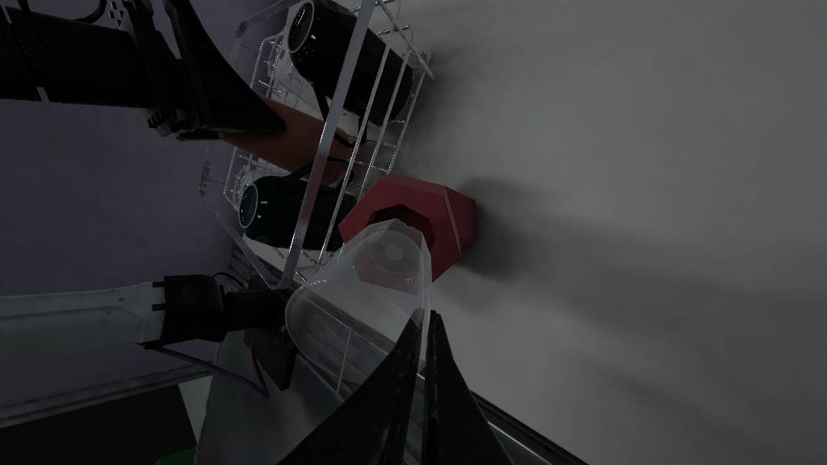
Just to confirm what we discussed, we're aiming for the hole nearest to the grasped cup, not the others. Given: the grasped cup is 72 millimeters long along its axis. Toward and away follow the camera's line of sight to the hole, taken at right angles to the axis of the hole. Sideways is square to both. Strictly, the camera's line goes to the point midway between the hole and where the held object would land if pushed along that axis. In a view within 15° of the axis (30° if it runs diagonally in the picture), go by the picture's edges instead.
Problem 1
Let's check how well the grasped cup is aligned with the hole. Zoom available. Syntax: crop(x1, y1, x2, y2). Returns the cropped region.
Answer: crop(300, 150, 530, 380)
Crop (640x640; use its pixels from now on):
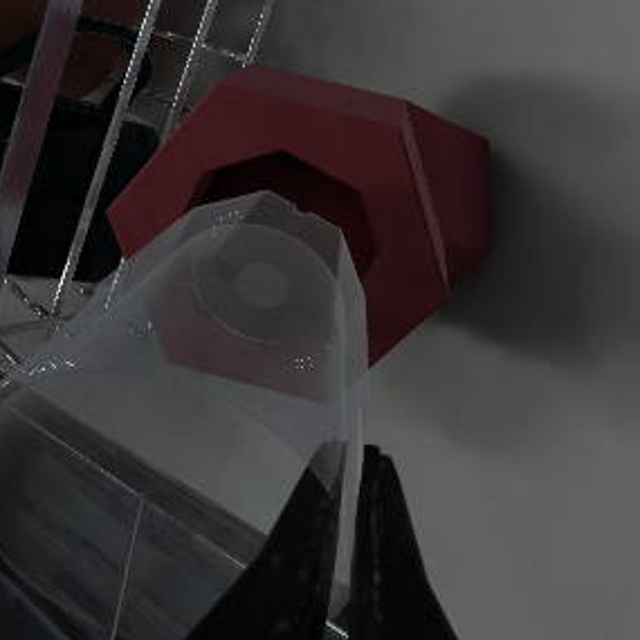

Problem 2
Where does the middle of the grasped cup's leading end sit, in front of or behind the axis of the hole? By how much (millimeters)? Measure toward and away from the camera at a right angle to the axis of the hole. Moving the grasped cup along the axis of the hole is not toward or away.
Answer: 0 mm

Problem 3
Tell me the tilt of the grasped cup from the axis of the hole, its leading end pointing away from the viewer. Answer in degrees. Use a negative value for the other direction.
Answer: -10

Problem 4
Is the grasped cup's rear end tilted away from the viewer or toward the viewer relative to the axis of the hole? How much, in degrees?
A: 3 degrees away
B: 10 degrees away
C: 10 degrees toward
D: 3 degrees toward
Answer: B

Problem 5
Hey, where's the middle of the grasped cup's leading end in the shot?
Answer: (265, 279)

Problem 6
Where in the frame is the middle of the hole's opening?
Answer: (274, 255)

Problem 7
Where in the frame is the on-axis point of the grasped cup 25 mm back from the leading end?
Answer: (236, 343)

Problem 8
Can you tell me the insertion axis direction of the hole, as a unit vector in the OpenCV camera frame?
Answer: [0.13, -0.32, 0.94]

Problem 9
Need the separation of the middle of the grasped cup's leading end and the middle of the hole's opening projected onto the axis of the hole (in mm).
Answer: 15 mm

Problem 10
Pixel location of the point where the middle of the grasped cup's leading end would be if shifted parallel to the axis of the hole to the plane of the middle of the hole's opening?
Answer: (276, 257)

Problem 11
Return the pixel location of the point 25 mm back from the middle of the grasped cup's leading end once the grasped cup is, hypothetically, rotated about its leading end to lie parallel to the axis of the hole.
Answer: (241, 326)
